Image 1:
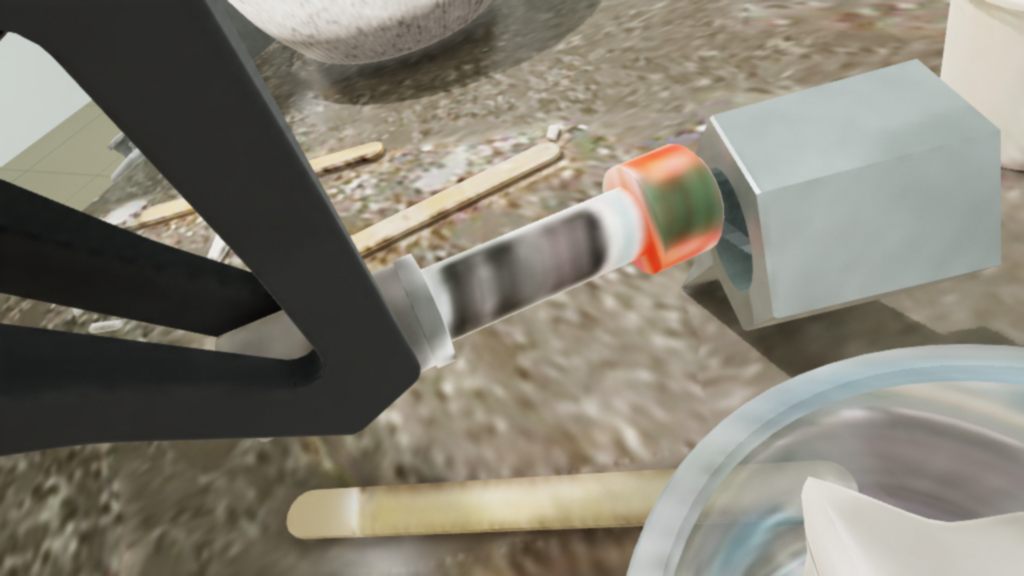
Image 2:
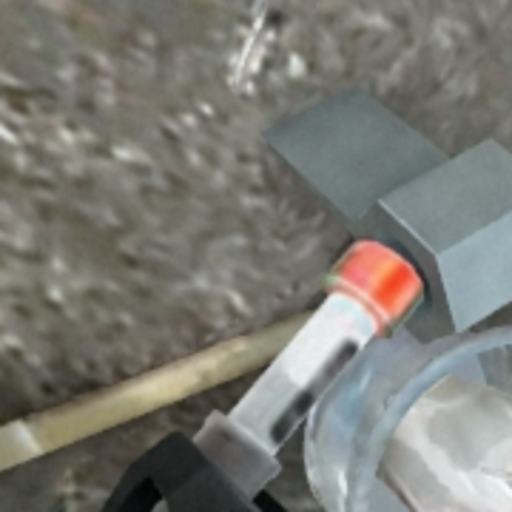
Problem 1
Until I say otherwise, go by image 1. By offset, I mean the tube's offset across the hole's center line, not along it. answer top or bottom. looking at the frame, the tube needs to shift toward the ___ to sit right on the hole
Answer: bottom
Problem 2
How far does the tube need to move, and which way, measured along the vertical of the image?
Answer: 8 mm toward the bottom
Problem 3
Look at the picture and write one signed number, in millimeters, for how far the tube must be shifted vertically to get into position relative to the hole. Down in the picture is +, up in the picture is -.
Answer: +8 mm
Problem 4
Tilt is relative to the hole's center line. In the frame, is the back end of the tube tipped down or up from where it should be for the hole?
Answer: down
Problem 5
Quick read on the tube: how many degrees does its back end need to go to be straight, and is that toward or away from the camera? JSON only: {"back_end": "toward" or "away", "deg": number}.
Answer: {"back_end": "away", "deg": 17}
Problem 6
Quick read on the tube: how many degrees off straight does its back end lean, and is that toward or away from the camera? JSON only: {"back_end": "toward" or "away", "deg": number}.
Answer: {"back_end": "toward", "deg": 17}
